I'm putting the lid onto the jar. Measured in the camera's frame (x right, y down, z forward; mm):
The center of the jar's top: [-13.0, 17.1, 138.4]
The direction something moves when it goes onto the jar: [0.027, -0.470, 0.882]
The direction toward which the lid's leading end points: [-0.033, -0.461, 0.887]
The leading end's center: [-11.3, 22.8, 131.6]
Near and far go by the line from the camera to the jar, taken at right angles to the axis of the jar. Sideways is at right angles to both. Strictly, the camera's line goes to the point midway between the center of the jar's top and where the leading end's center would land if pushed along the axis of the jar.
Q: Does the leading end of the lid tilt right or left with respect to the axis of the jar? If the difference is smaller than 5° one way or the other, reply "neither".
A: neither
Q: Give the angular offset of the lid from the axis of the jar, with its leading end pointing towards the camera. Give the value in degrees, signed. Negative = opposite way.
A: -1
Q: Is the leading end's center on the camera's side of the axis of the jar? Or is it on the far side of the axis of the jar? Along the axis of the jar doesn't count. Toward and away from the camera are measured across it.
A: far side
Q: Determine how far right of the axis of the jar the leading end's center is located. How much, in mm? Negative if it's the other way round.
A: 2.3
